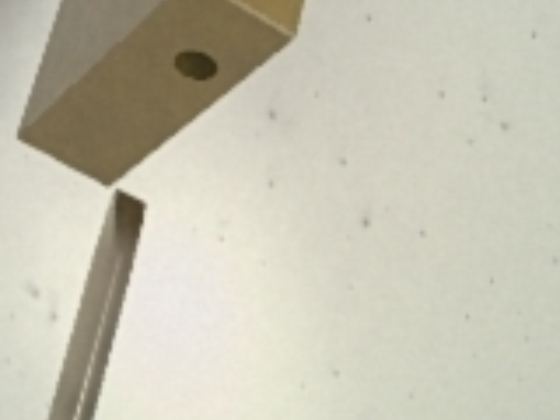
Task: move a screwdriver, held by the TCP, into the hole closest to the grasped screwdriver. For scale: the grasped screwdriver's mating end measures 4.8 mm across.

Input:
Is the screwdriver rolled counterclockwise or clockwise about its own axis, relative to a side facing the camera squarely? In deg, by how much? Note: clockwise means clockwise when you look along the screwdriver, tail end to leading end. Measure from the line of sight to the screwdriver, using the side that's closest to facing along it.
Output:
Unclear from this view: somewhere between 46° clockwise and 12° clockwise. I'd look again from closer, or from another side.
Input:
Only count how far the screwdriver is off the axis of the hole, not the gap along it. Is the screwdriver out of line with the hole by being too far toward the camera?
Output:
No
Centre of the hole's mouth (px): (195, 65)
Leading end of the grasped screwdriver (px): (130, 196)
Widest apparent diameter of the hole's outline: 45 px
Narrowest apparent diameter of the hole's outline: 28 px
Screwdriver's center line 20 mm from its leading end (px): (91, 340)
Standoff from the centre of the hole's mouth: 20.0 mm
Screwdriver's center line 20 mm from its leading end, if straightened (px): (91, 340)
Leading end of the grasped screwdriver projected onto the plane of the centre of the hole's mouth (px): (165, 68)
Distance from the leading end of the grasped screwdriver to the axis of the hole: 4.2 mm
